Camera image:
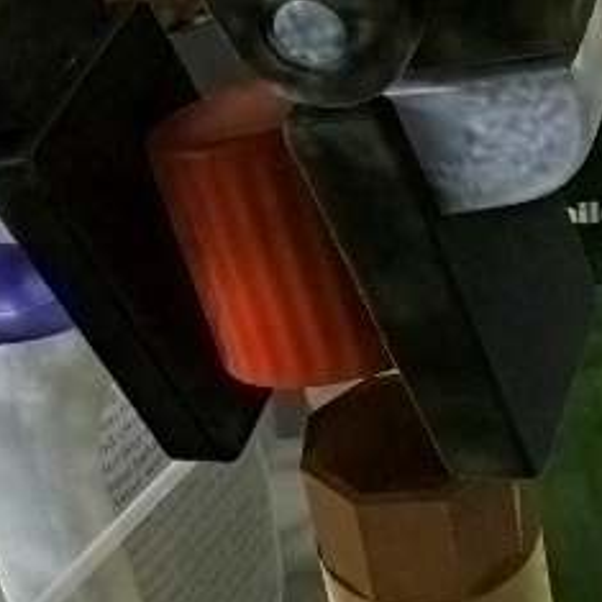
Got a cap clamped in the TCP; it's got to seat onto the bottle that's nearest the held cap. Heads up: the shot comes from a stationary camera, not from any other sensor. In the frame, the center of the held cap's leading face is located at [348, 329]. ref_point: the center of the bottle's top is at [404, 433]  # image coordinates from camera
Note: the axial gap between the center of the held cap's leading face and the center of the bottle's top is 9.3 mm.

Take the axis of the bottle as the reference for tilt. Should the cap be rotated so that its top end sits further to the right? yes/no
yes

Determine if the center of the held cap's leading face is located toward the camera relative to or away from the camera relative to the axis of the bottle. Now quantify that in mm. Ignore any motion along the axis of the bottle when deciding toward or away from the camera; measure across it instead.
away, 4 mm

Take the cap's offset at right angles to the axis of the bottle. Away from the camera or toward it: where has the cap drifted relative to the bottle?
Away from it

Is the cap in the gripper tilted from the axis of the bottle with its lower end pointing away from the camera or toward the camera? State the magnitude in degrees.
toward, 13°

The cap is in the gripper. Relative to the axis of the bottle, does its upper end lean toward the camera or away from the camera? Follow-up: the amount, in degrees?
away, 13°

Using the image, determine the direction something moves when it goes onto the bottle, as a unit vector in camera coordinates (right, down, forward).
[0.24, 0.81, 0.53]

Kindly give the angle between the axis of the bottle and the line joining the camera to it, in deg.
51°

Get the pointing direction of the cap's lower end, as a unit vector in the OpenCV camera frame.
[0.29, 0.90, 0.32]

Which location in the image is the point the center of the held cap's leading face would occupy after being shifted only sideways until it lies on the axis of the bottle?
[388, 348]

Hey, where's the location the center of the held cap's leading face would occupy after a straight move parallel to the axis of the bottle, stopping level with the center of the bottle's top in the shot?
[366, 413]
